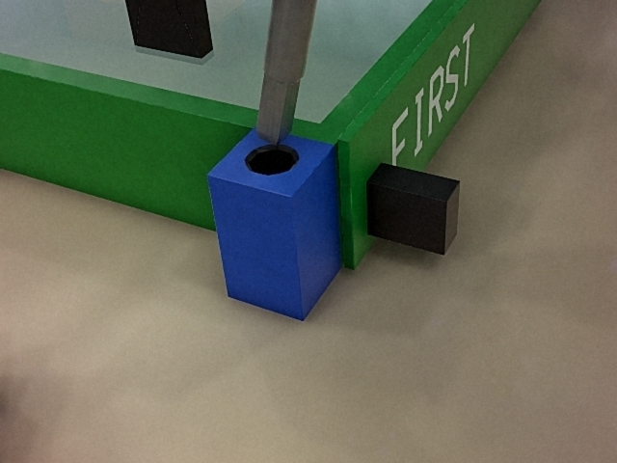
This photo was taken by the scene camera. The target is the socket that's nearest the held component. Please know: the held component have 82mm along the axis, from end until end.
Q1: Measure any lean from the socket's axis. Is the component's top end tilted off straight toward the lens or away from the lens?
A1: Away from the lens, 1.8 degrees.

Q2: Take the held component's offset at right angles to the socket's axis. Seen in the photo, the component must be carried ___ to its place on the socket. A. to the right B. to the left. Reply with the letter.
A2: B

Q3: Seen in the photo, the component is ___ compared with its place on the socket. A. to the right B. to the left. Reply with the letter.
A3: A

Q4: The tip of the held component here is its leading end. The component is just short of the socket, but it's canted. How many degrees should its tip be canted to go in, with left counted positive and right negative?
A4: -13.4°

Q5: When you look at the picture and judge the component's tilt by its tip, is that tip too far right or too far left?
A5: The tip is too far left.

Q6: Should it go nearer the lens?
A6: Yes
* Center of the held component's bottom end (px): (272, 138)
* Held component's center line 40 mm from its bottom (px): (293, 9)
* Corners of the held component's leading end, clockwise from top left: (256, 138), (268, 130), (288, 138), (276, 147)
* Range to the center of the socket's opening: 24.8 cm
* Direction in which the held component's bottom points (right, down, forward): [-0.16, 0.80, 0.58]
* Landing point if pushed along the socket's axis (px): (273, 149)
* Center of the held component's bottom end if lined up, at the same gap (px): (270, 148)
